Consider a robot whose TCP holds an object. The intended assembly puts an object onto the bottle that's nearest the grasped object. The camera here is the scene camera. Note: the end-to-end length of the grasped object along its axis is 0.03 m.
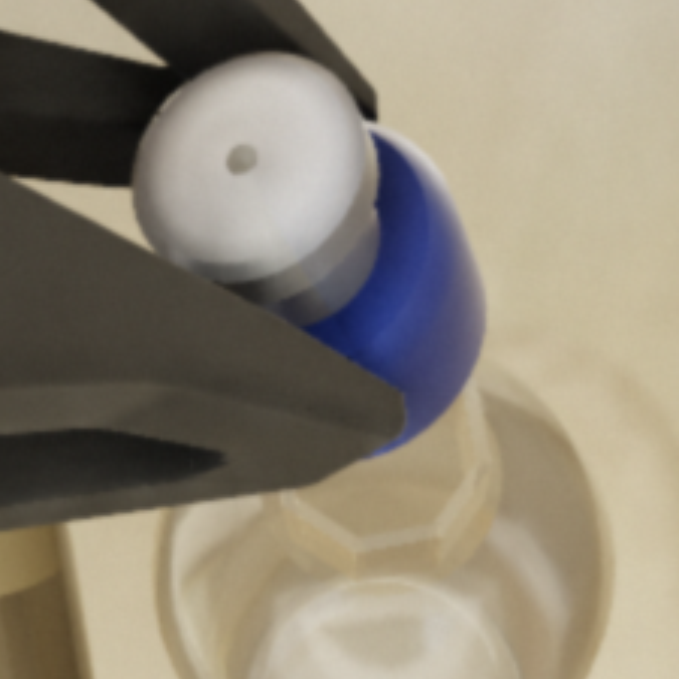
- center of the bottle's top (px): [379, 443]
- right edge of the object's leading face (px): [487, 302]
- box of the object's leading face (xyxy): [207, 192, 487, 463]
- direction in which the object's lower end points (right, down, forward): [0.31, 0.17, 0.93]
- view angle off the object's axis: 28 degrees
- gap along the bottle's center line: 3.5 mm
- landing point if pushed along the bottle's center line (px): [344, 340]
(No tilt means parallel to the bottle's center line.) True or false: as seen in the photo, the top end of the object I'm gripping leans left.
True
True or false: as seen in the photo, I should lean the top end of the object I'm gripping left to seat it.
False
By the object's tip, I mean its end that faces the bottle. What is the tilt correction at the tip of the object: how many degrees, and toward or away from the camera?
4° away from the camera
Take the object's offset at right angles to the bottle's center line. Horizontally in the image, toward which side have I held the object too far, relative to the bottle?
The left.
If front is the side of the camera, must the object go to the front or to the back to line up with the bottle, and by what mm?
To the front, 10.2 mm.
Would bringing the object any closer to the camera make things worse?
No
